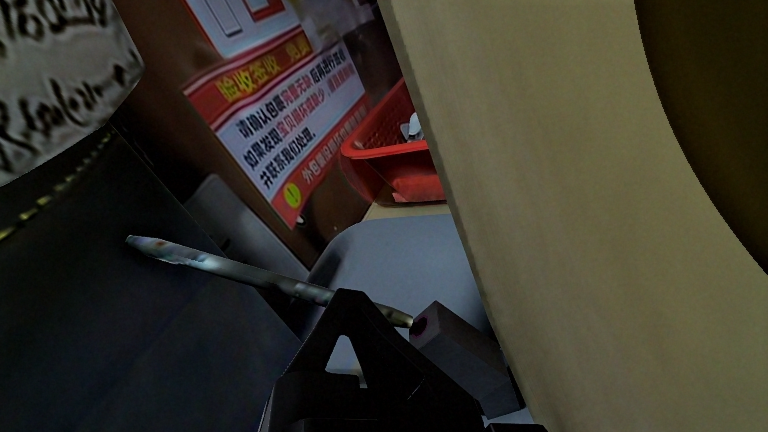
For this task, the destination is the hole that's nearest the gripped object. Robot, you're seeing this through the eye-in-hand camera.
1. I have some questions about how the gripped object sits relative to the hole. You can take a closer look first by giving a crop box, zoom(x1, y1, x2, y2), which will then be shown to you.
zoom(350, 260, 450, 360)
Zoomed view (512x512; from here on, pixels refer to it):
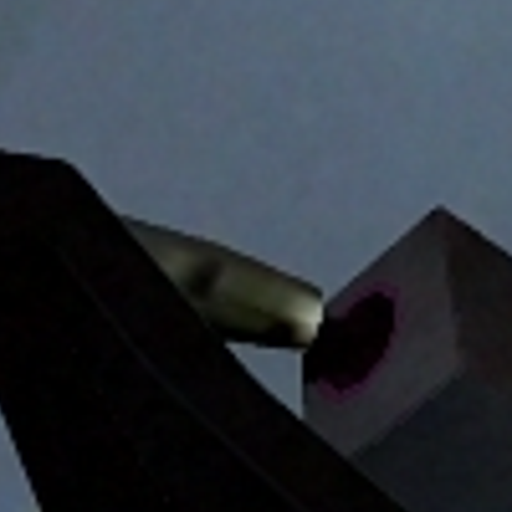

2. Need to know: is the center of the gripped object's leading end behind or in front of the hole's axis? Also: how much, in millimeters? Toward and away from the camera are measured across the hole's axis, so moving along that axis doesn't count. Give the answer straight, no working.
3.0 mm behind

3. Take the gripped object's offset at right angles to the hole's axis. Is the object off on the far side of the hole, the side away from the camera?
Yes

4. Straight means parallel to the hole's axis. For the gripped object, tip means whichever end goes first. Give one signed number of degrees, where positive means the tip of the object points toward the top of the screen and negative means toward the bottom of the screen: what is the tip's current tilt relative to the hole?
17
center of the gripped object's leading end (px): (311, 319)
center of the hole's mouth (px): (359, 340)
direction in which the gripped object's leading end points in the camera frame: [0.95, 0.31, 0.11]
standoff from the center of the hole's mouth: 4.1 mm
